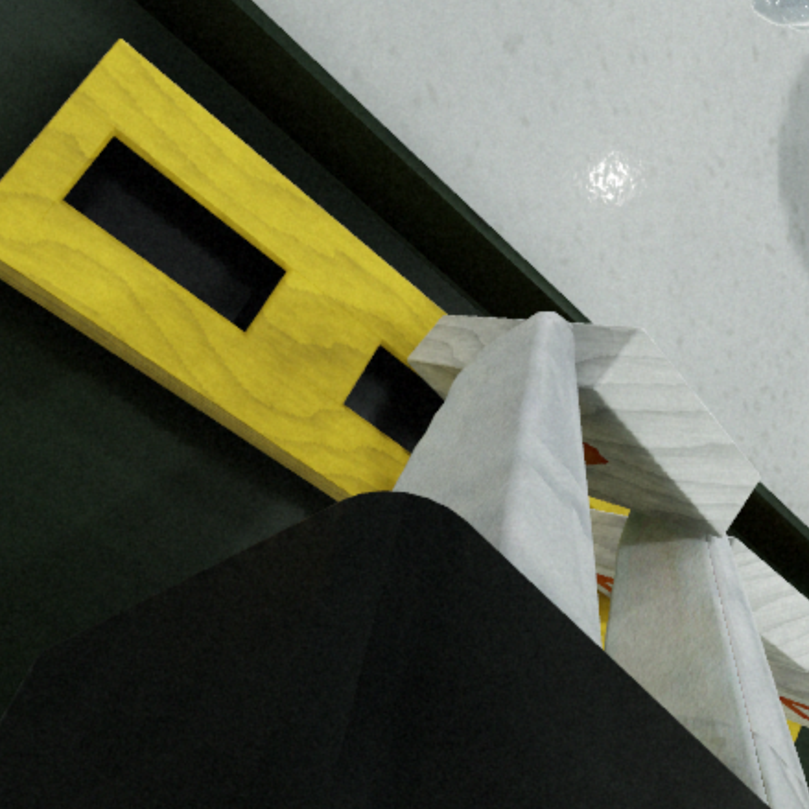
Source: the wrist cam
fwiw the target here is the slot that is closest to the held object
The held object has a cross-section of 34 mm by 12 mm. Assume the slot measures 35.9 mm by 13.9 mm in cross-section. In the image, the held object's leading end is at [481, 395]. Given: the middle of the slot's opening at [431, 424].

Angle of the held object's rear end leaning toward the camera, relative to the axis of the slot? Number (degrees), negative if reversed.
3
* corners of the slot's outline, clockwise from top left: [381, 341], [510, 442], [477, 502], [342, 404]
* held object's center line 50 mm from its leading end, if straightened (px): [670, 407]
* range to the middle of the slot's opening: 18.4 cm

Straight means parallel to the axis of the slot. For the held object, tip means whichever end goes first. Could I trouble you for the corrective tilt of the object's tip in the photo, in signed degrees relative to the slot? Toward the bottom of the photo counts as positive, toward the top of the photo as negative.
+4°

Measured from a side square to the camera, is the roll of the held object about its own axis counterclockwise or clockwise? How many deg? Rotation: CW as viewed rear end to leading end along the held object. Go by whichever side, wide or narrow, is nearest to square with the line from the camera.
clockwise, 31°

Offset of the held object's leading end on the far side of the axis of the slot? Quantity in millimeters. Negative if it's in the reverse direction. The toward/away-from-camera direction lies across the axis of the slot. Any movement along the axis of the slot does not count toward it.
5.0

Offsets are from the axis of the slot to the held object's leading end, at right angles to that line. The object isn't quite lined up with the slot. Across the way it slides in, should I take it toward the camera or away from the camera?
toward

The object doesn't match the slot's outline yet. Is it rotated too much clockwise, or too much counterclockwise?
It's rotated too much clockwise.

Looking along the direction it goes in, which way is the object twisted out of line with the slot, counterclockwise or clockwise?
It's twisted 7° clockwise out of line.
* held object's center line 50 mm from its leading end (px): [656, 431]
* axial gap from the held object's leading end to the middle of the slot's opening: 9.0 mm
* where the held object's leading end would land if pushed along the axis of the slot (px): [455, 394]
